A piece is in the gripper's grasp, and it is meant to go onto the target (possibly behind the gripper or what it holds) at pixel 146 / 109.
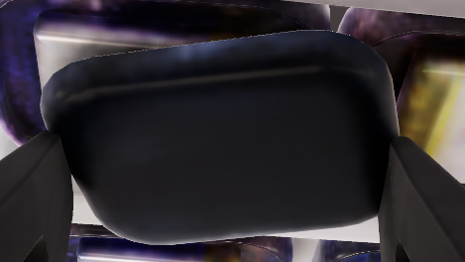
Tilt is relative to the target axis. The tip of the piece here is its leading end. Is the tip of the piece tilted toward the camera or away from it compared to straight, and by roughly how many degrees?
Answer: Away from the camera, 4°

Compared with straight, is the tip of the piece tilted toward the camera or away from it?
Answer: The tip is tilted 4° away from the camera.

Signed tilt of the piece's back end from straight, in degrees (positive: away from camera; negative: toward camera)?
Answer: -4°

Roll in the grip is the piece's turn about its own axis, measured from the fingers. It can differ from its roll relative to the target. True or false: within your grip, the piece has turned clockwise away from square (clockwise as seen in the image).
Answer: False

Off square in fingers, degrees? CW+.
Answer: -13°

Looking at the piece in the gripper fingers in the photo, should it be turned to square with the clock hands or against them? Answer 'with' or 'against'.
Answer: with

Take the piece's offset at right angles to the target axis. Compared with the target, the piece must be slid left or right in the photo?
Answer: Left

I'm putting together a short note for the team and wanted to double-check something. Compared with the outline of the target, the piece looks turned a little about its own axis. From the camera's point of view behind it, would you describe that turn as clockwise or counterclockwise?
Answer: Counterclockwise

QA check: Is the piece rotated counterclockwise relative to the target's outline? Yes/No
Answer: Yes
